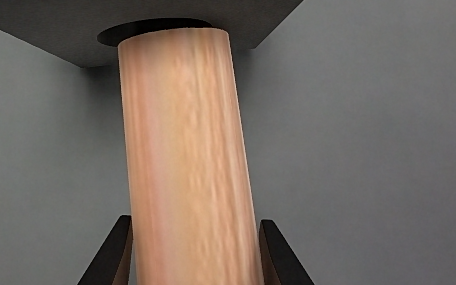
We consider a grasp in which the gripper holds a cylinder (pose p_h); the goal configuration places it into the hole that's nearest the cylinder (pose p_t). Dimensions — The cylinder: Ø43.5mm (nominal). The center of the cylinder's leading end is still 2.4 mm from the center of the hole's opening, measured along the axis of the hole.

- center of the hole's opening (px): (155, 35)
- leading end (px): (173, 41)
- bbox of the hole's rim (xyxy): [96, 17, 212, 48]
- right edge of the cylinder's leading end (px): (227, 35)
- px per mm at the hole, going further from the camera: 0.6
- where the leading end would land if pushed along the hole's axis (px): (172, 35)
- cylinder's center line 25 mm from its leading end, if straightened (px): (180, 105)
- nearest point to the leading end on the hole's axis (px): (155, 40)
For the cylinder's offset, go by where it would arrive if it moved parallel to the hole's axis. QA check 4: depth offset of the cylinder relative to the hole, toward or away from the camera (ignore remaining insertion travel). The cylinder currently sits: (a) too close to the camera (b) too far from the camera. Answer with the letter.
b
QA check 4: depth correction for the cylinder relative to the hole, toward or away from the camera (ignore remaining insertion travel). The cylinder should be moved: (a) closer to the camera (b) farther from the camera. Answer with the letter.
a
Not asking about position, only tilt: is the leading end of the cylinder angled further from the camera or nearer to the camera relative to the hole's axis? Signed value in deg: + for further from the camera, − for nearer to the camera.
-0.9
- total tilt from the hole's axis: 1.0°
